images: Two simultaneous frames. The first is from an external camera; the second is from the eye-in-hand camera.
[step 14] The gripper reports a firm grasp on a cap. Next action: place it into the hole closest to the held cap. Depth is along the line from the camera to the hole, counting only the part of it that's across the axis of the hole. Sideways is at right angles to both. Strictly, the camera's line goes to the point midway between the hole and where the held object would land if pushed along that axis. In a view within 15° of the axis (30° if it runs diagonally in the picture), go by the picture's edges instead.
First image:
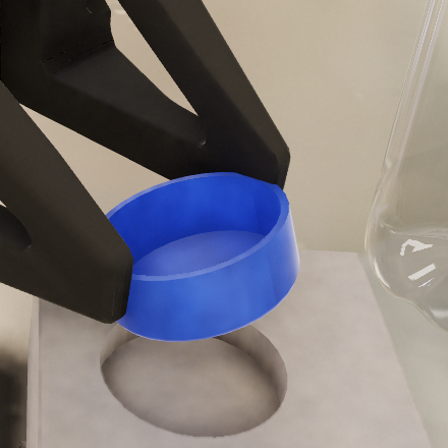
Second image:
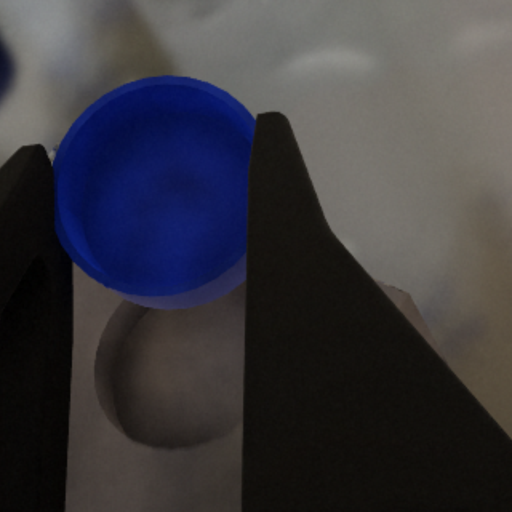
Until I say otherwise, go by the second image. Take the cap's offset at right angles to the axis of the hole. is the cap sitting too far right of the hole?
yes
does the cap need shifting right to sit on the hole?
no
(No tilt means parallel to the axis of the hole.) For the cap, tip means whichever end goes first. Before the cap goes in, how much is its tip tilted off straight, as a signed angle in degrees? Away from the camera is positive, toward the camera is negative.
+22°
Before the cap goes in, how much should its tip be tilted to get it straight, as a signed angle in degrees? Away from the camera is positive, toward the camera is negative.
-22°
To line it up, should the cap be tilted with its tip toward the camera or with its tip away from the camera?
Tilt it 22° with its tip toward the camera.
